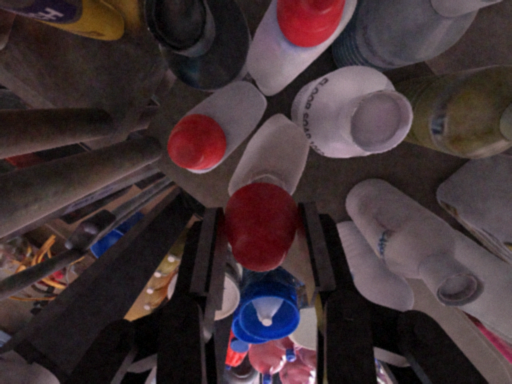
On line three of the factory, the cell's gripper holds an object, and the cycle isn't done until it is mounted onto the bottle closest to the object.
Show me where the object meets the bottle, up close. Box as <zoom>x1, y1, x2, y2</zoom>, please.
<zoom>210, 140, 360, 290</zoom>
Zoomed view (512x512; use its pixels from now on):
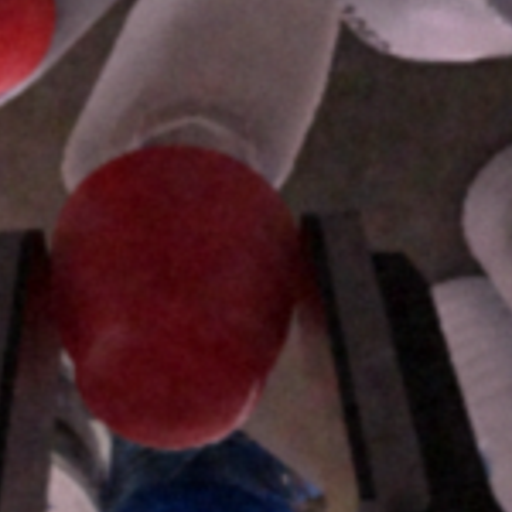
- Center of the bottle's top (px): (190, 186)
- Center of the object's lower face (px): (175, 260)
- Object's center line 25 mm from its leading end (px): (169, 365)
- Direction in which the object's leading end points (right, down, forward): [0.05, -0.37, 0.93]
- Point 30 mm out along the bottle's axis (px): (187, 260)
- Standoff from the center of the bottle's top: 40 mm
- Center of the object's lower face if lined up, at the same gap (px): (186, 293)
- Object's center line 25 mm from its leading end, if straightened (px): (168, 366)
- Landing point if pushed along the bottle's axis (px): (182, 160)
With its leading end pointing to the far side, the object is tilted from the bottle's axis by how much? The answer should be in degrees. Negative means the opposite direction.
0
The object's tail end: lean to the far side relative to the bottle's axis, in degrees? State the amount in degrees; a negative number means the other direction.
0
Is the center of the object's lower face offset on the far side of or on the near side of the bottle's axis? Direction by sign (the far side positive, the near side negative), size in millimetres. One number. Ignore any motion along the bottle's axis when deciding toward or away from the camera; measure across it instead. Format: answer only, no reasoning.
-5
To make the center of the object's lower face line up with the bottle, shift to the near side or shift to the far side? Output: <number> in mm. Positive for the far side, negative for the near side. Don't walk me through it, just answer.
5
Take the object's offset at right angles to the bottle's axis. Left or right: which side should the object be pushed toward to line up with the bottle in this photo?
right
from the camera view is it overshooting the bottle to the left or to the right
to the left
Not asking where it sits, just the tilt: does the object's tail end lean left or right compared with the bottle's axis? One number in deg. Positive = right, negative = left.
0
